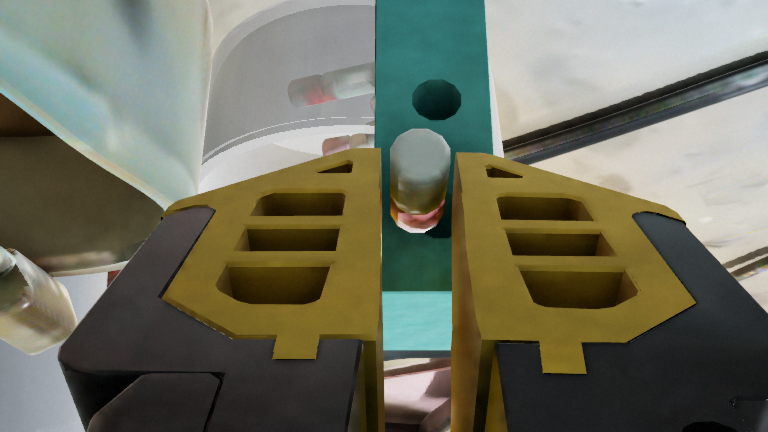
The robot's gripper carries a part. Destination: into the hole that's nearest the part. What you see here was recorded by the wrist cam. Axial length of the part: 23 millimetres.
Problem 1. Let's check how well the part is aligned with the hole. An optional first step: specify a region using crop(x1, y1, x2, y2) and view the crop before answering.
crop(300, 160, 550, 410)
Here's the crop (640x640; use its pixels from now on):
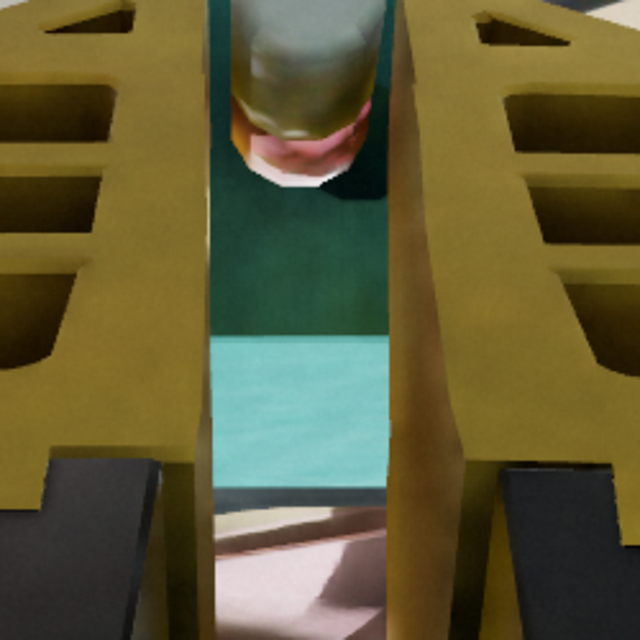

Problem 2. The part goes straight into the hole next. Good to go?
Not yet. Swing the part's rear end 7° away from the viewer, pivoting on its leading end. Shift the part 3.8 mm to the right and 4.5 mm away from the viewer. Then guide it straight in.
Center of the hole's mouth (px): (358, 140)
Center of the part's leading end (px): (298, 128)
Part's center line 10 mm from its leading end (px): (302, 69)
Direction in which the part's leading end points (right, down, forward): [0.01, 0.33, 0.94]
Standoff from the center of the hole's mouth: 10.1 mm
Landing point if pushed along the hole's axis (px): (294, 197)
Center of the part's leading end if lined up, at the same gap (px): (365, 68)
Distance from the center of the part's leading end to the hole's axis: 5.9 mm
